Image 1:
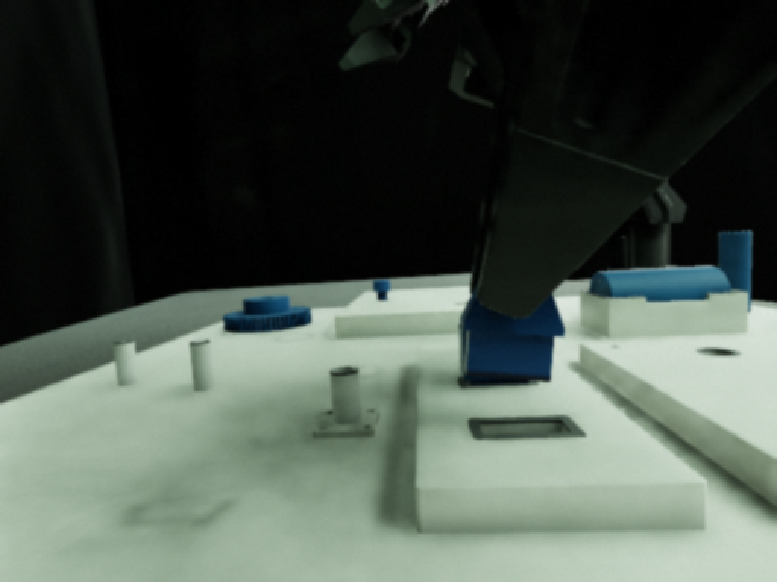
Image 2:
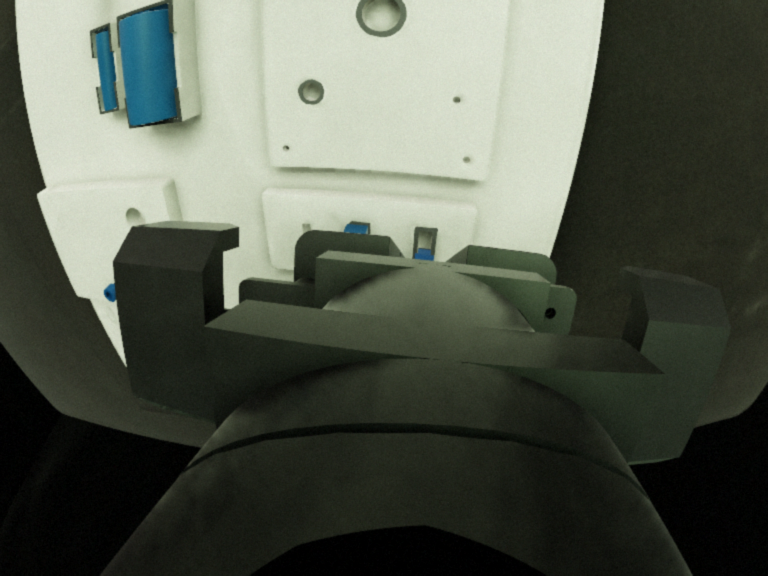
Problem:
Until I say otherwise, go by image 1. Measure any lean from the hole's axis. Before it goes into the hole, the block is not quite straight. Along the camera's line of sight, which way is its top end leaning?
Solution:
Away from the camera
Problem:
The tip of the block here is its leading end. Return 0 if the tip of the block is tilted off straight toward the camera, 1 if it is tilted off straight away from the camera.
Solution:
0
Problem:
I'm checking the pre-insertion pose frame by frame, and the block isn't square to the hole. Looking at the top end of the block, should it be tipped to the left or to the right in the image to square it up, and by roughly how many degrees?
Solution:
To the left, about 6.1°
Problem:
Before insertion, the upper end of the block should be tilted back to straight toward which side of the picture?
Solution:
Left
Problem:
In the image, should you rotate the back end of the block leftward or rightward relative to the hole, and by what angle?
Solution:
Leftward, 6.1°
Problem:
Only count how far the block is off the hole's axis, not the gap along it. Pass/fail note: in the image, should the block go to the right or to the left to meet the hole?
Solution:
To the right
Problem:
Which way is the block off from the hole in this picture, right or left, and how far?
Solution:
Left, 3 mm
